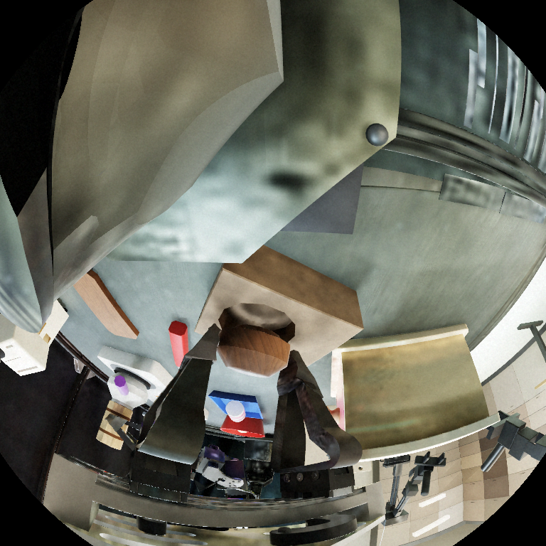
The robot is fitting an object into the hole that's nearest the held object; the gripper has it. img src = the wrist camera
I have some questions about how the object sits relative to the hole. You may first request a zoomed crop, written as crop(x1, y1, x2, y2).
crop(200, 260, 350, 410)
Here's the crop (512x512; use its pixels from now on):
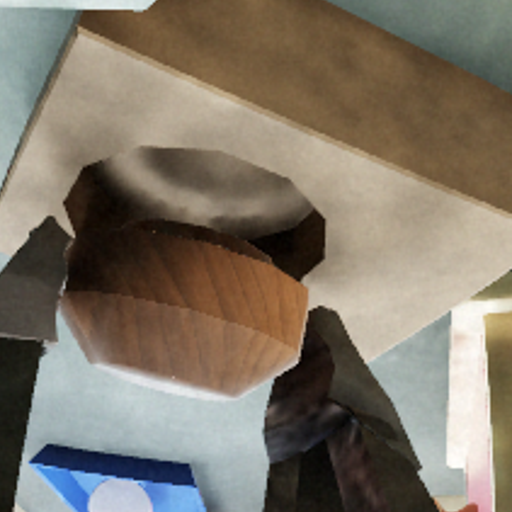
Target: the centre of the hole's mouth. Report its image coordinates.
(194, 233)
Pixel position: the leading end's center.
(196, 250)
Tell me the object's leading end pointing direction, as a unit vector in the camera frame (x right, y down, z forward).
[0.20, -0.81, 0.55]
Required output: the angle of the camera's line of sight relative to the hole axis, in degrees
56°
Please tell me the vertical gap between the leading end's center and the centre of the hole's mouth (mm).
4 mm
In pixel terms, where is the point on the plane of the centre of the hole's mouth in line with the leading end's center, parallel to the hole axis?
(198, 233)
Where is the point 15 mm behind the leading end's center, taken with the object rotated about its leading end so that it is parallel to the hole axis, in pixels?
(183, 322)
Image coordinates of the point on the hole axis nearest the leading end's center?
(191, 250)
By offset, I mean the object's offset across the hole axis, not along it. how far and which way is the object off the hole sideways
1 mm right
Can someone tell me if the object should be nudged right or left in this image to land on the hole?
It should be nudged left.
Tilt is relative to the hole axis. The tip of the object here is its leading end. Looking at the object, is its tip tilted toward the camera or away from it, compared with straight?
toward
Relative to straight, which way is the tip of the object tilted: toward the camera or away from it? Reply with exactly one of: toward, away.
toward
